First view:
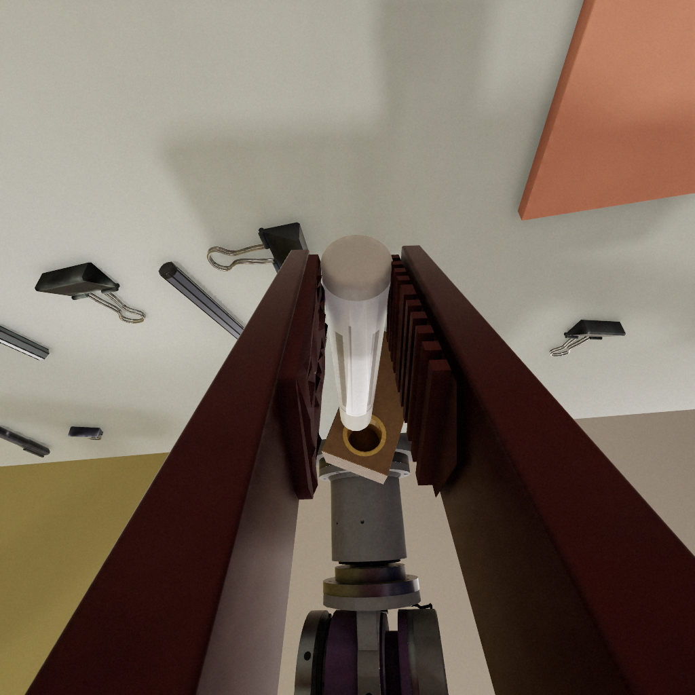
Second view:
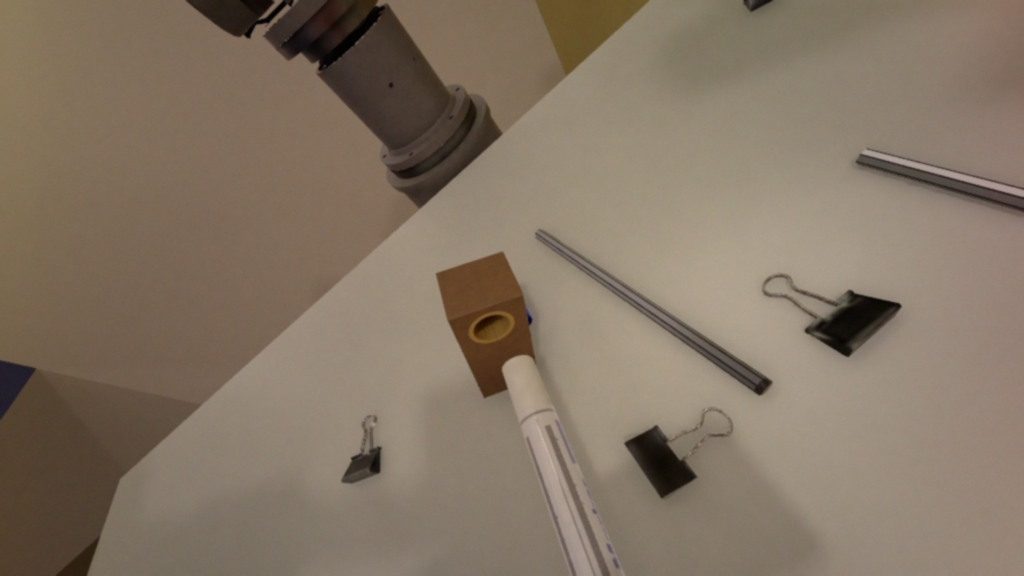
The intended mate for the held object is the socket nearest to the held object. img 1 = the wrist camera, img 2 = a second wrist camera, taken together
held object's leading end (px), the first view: x=355, y=416
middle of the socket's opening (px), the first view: x=364, y=434
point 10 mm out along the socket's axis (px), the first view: x=364, y=428
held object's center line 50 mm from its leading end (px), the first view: x=356, y=373
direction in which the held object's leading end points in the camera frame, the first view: [0.02, 0.47, 0.88]
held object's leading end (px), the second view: x=517, y=364
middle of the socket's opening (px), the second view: x=492, y=327
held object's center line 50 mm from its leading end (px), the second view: x=562, y=484
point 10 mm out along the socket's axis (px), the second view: x=497, y=344
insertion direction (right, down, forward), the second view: [-0.31, -0.68, 0.67]
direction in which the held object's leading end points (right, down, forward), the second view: [-0.30, -0.67, 0.68]
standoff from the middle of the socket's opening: 22.9 mm
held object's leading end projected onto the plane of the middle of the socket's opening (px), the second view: x=502, y=325
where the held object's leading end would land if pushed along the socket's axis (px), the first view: x=355, y=429

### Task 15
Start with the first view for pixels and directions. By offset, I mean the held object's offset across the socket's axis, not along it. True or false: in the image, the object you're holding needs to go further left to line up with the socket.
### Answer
False

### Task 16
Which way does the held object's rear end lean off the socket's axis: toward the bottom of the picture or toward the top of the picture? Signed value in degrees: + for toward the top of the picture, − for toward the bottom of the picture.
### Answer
-1

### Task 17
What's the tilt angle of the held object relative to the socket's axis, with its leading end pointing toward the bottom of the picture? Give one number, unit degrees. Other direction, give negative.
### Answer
-1

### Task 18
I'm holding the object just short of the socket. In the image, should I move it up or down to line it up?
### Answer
down

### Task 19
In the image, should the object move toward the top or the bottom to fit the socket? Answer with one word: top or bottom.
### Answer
bottom
